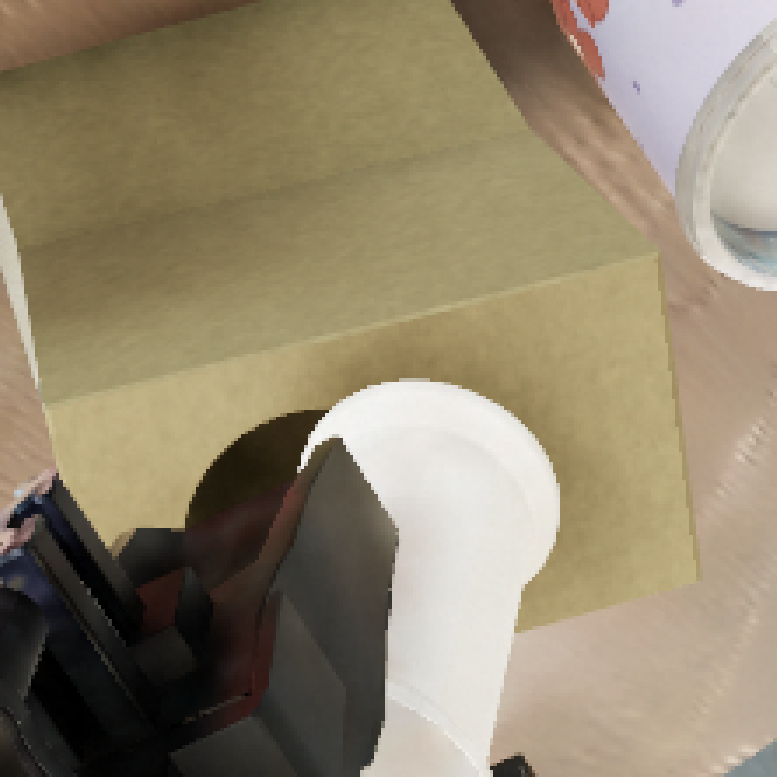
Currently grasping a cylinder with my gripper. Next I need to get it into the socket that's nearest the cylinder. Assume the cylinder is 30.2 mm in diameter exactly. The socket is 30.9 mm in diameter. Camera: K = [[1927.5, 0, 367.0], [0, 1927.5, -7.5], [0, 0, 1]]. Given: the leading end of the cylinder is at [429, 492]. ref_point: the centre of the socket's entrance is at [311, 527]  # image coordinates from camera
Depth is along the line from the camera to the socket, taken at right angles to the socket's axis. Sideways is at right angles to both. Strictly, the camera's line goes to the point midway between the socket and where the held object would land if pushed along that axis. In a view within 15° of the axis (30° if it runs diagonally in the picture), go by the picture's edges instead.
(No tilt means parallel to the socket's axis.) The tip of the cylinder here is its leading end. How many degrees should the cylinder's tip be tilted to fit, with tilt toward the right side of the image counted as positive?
-26°
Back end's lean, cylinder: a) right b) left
b
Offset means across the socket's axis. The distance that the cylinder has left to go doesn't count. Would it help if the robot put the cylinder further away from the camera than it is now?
Yes
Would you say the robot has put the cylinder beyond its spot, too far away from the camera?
No
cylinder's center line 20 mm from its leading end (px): [396, 604]
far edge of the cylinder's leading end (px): [476, 598]
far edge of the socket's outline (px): [360, 626]
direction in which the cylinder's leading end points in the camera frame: [0.20, -0.36, 0.91]
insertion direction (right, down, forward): [-0.23, -0.22, 0.95]
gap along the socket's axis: 11.6 mm
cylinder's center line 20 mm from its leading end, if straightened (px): [478, 581]
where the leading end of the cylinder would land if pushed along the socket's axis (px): [404, 447]
